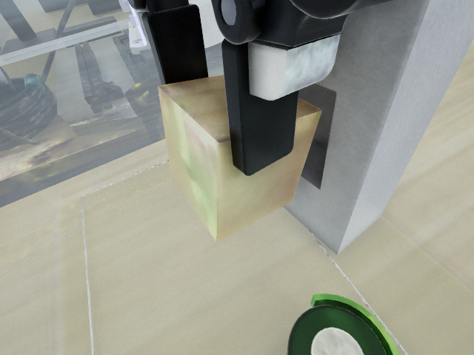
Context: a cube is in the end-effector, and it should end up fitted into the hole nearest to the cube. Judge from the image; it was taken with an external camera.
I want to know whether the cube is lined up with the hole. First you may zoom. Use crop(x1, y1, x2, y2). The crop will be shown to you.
crop(130, 0, 410, 280)
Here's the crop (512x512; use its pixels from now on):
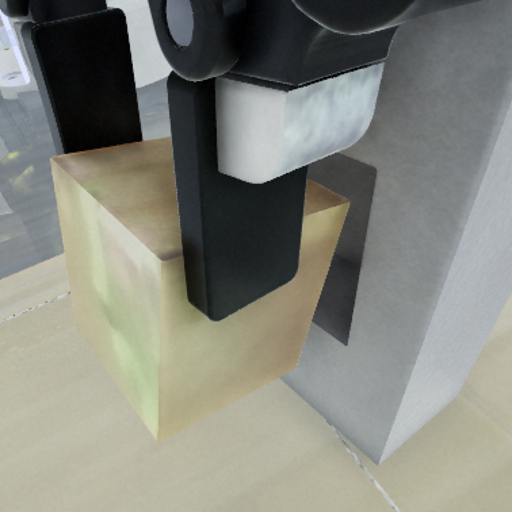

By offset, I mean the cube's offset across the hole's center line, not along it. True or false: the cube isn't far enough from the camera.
False

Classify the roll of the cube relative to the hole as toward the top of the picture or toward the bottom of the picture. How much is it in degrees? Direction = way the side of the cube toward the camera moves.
down, 3°

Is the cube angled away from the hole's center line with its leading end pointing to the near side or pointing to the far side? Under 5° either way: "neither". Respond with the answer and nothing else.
far side

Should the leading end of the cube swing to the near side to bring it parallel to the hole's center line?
yes

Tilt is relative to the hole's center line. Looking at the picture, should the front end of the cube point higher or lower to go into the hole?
higher

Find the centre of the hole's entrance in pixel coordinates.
[285, 230]

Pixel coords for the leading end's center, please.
[257, 251]

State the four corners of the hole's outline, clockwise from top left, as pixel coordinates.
[219, 105], [377, 168], [347, 347], [235, 265]

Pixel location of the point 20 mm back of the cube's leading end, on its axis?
[198, 272]

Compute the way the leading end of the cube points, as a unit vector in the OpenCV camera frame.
[0.82, -0.34, 0.46]

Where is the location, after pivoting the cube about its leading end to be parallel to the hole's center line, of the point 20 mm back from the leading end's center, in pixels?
[199, 286]

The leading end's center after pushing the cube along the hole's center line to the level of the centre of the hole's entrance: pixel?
[273, 241]

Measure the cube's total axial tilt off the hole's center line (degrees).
13°

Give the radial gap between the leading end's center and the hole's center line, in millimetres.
8 mm
